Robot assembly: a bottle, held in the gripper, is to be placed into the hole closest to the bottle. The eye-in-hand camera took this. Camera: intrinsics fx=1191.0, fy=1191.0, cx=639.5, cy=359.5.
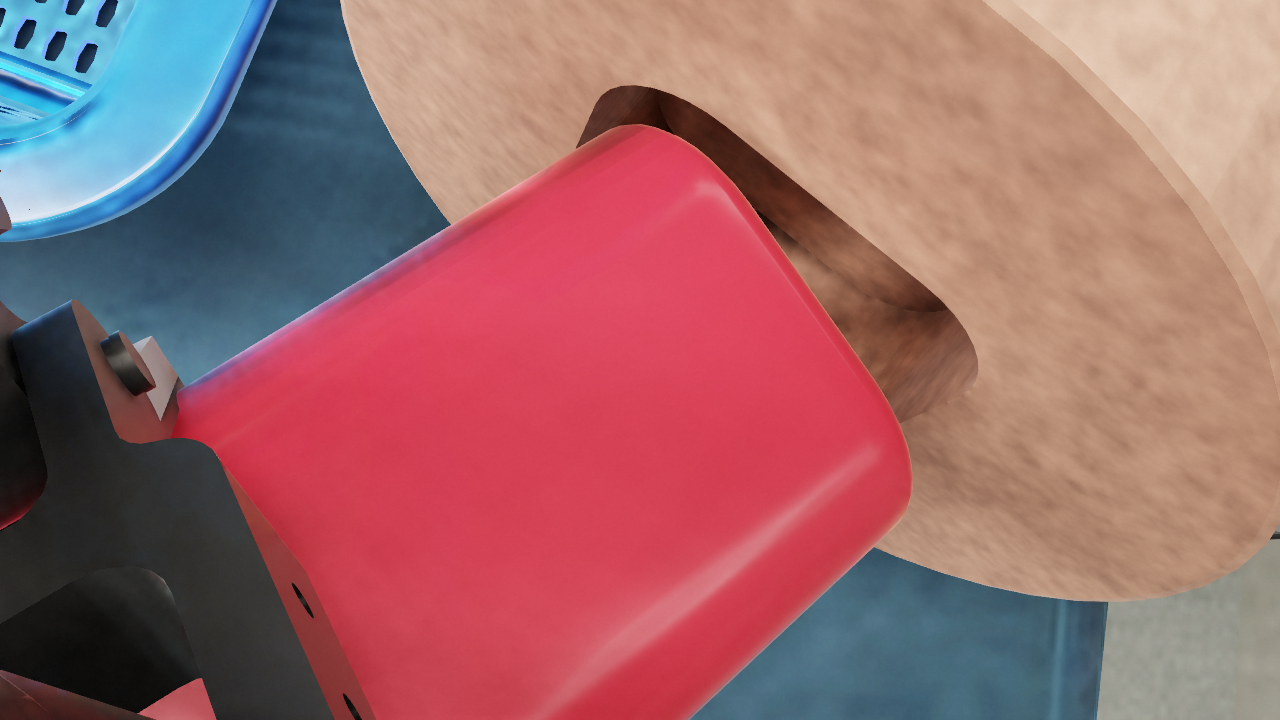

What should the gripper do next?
Tilt the bottle's back end 14 deg to the right and 7 deg away from the viewer, pivoting on its leading end. Roll it 6 deg anticlockwise, as seen from its back end. Shift the bottle 1.9 mm to the left and 3.6 mm away from the viewer. Then push it straight in.
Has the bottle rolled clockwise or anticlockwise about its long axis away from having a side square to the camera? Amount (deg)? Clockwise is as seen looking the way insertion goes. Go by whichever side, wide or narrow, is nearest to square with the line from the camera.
Clockwise, 4 deg
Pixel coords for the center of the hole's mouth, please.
x=742, y=286
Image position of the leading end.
x=714, y=346
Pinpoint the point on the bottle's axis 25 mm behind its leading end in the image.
x=579, y=448
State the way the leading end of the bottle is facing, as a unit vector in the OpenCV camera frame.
[0.73, -0.53, 0.43]
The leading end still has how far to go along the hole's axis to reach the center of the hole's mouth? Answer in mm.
11.8 mm
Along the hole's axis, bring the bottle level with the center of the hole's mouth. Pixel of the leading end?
x=760, y=285
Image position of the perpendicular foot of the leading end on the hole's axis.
x=697, y=346
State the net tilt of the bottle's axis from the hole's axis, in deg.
16 deg
